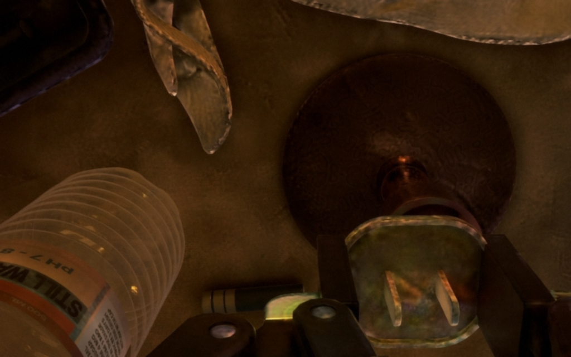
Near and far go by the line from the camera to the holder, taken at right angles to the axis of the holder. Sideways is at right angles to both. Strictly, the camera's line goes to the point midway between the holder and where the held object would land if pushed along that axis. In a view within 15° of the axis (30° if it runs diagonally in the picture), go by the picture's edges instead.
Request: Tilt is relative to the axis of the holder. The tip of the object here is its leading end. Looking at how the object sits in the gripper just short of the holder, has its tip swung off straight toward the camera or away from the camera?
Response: Its tip has swung 3° toward the camera.
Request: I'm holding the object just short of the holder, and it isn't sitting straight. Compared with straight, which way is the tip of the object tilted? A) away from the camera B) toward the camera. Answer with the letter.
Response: B
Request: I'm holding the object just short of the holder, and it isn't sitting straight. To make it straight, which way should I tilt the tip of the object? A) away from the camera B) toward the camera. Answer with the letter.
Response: A
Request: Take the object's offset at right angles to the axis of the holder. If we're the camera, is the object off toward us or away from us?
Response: toward us
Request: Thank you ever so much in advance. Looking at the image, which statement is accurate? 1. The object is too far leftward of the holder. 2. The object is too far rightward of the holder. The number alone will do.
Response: 1
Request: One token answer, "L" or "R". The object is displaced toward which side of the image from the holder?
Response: L
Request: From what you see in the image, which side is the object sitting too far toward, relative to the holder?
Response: The left
